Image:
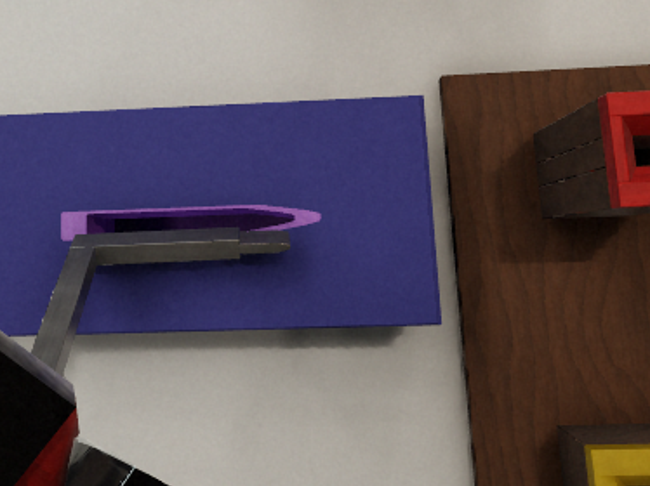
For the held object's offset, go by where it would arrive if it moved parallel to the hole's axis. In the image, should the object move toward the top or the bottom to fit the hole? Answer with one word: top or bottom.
top

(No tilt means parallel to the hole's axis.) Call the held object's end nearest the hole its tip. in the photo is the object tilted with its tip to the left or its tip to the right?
left

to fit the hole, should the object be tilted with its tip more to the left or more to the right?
right

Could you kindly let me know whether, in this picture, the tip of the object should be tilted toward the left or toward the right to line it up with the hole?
The tip should be tilted toward the right.

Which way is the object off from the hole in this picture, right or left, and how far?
Left, 0.9 mm

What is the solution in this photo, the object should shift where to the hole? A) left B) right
B

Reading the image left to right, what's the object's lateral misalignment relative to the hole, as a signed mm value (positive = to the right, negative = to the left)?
-0.9 mm

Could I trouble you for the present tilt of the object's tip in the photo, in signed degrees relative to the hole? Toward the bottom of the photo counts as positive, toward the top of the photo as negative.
-27°

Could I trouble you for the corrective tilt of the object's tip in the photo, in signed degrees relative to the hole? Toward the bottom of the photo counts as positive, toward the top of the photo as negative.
+27°
